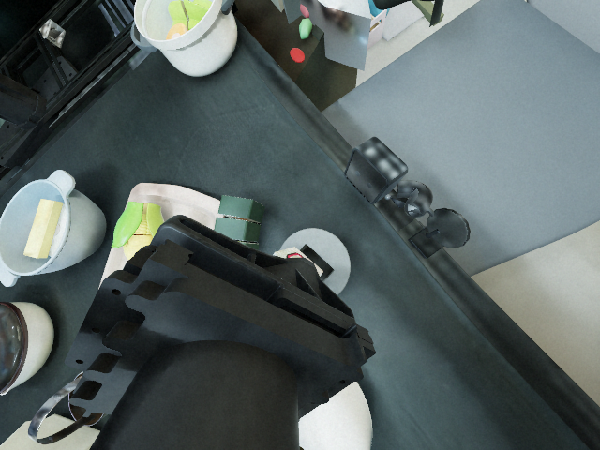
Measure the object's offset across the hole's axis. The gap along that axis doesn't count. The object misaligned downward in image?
Yes
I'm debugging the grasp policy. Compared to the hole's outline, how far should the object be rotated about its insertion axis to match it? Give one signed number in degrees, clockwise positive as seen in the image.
5°
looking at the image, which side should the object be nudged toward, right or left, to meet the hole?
right
